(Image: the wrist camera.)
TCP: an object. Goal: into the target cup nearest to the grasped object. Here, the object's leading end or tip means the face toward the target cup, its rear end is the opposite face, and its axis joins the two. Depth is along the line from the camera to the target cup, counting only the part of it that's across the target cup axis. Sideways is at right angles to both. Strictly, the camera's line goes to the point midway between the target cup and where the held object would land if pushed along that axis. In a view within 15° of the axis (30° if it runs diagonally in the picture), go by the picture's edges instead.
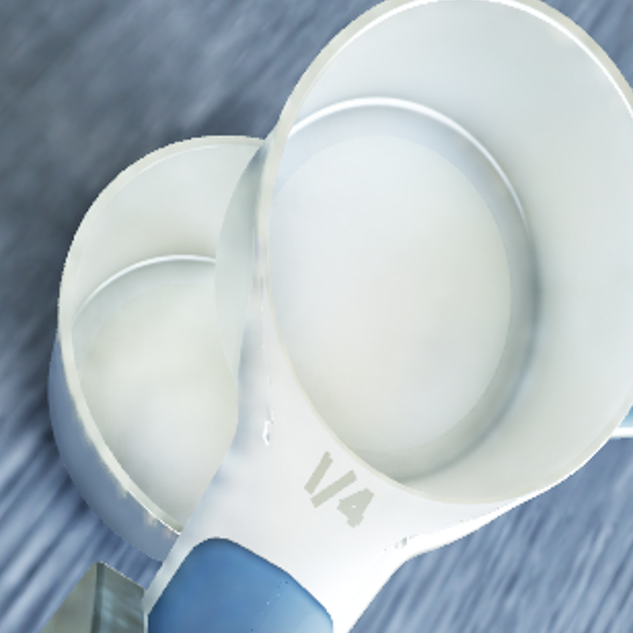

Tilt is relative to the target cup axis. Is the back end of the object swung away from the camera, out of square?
No
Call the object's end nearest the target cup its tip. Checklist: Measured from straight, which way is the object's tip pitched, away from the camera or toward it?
The tip is pitched 11° away from the camera.
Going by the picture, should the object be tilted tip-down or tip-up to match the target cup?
tip-down
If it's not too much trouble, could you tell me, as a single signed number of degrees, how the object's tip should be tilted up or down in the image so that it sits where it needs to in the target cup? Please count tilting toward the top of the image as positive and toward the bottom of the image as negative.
-9°
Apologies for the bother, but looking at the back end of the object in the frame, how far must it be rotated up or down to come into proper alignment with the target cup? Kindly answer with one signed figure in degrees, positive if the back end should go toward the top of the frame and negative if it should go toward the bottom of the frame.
+9°
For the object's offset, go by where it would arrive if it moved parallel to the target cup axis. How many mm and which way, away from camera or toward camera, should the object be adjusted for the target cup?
14.9 mm toward the camera.
